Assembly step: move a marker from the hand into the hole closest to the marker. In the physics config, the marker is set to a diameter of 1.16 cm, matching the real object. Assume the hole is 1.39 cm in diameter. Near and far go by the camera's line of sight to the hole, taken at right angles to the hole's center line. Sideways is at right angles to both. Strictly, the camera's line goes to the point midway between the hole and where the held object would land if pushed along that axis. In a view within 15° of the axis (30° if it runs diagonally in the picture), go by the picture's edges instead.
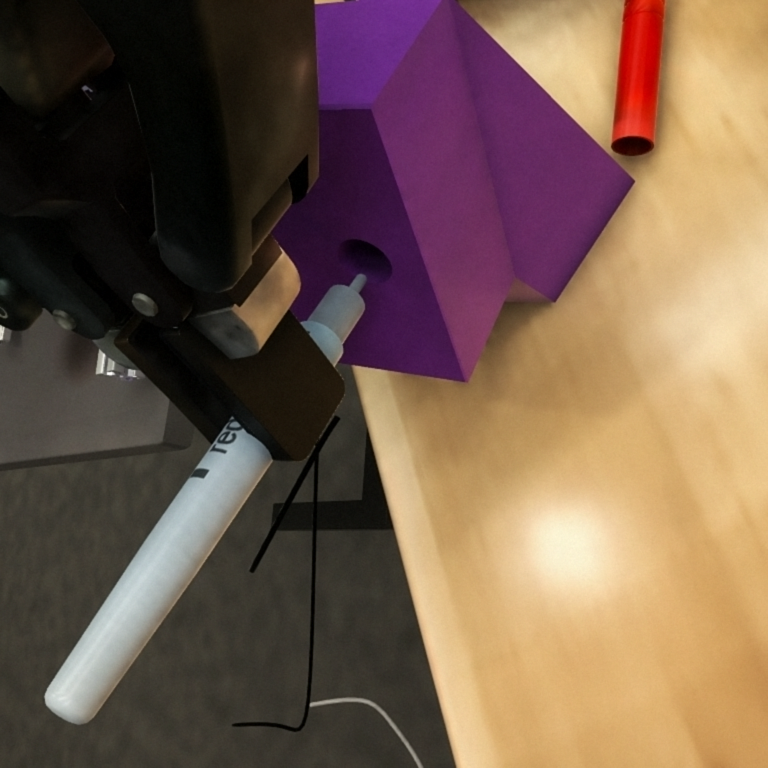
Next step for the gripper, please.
Swing the marker's back end 3.4 deg right and 4.6 deg farther from the camera, pivoting on its leading end. Move the marker 1.4 mm left and 2.4 mm closer to the camera. Then slide it straight in.
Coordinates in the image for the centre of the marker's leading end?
(363, 275)
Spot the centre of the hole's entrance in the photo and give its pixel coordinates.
(364, 261)
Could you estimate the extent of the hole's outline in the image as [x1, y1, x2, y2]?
[337, 239, 392, 283]
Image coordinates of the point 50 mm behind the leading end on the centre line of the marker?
(254, 434)
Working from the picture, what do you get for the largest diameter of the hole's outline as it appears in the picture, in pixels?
60 px
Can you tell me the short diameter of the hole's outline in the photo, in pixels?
36 px
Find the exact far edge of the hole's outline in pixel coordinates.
(355, 277)
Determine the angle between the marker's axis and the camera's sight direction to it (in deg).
49.3 deg
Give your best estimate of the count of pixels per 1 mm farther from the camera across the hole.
2.6
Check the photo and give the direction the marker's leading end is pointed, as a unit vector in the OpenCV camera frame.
[0.42, -0.70, 0.58]
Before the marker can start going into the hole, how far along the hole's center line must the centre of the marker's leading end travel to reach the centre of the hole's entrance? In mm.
1.8 mm
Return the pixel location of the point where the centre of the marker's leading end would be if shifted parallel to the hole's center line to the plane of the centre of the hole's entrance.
(366, 270)
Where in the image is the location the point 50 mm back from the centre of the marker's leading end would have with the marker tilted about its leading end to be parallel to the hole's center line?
(263, 449)
